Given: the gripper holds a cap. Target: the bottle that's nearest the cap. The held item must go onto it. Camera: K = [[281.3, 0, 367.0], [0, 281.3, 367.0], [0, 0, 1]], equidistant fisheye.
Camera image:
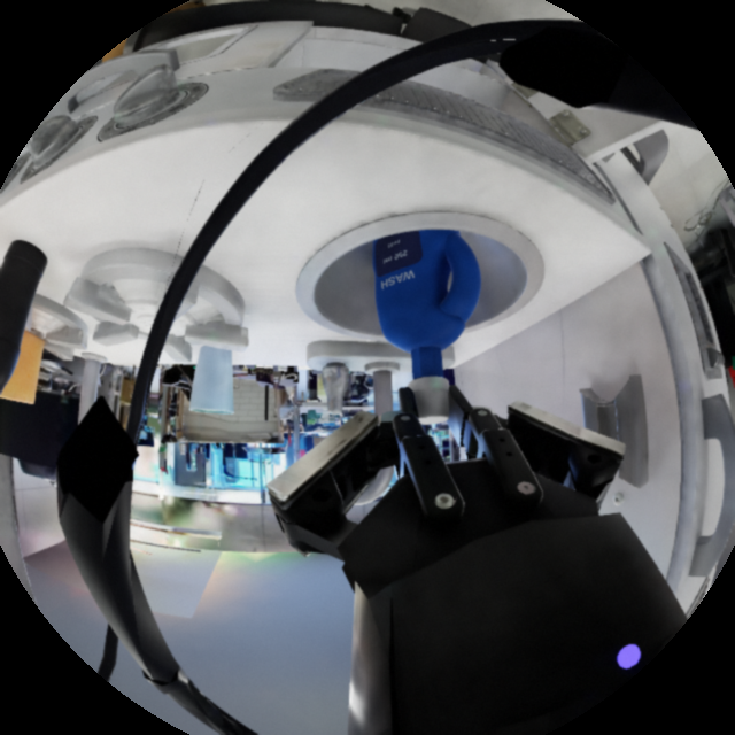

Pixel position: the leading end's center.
[428, 383]
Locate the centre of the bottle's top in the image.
[428, 379]
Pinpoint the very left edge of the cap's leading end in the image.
[407, 385]
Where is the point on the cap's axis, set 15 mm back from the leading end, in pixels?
[430, 407]
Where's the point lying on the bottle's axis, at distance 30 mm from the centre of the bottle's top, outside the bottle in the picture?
[431, 428]
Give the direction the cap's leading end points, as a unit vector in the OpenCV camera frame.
[-0.01, -0.92, 0.40]
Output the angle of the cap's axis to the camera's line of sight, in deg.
70
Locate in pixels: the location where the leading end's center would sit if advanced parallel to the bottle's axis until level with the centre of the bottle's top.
[427, 378]
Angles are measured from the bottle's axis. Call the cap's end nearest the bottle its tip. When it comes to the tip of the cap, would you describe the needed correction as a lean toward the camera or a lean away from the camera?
Toward
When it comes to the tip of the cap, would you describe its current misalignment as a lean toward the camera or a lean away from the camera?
Away
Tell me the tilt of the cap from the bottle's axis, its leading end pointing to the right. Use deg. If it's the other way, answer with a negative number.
-1
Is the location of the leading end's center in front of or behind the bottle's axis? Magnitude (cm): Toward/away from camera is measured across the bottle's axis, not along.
Can't tell exactly from this view: probably between 1.30 cm in front and 0.30 cm behind. I'd look again from closer, or from another side.
